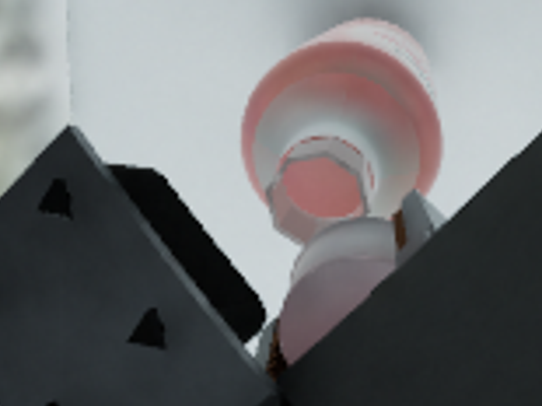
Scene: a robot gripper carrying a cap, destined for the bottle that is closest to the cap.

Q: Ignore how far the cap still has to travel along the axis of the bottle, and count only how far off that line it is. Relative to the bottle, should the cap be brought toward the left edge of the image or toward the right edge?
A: It should be brought toward the left edge.
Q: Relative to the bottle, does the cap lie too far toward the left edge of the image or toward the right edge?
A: It lies too far toward the right edge.
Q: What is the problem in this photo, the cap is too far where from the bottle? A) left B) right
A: B
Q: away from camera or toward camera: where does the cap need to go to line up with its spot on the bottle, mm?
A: toward camera, 7 mm
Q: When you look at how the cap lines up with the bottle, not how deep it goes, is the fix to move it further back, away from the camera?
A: No
